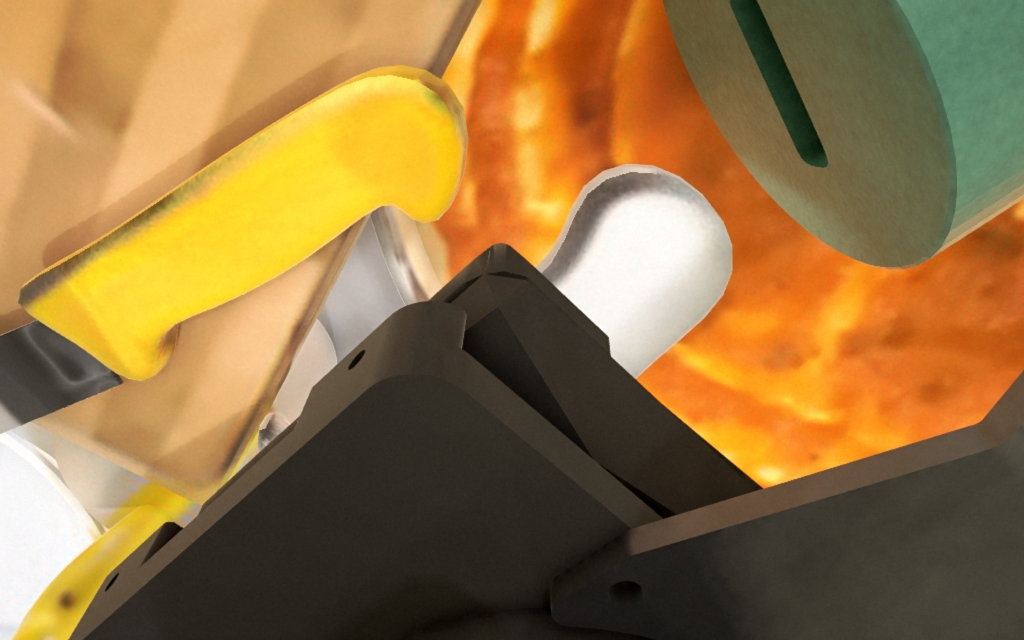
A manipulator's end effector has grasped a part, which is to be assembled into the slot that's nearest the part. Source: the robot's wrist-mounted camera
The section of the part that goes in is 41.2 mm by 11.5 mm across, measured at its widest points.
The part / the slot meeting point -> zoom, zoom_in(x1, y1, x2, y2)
zoom_in(490, 0, 900, 410)
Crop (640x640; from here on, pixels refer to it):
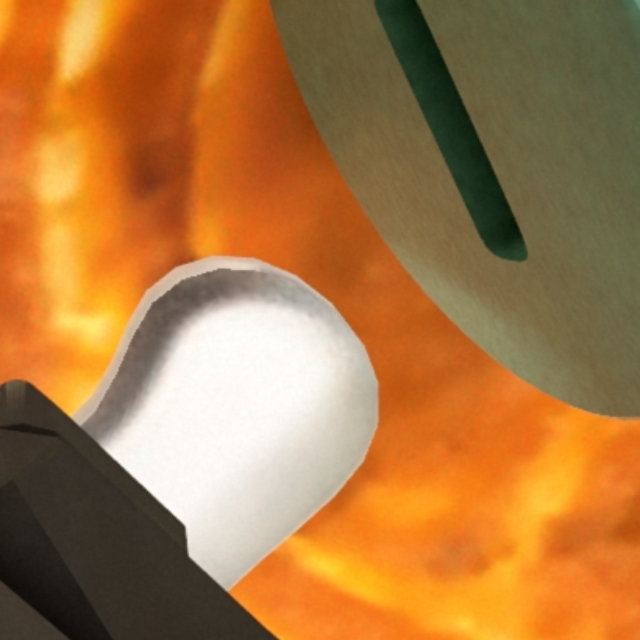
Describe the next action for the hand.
Swing the part's back end 7° toward the top of the picture and 15° nearer to the camera, pivoting on its leading end. Shift the part 13.5 mm toward the top of the picture and 1.7 mm nearer to the camera. Then slide it straight in.
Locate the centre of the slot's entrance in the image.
x=451, y=129
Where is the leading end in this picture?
x=342, y=316
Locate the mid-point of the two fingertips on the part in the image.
x=79, y=520
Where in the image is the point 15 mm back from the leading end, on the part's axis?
x=256, y=385
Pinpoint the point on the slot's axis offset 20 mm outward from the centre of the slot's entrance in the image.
x=329, y=208
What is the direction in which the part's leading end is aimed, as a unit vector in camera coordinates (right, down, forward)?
[0.74, -0.62, -0.26]
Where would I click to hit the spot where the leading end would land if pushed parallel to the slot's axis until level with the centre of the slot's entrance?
x=499, y=214
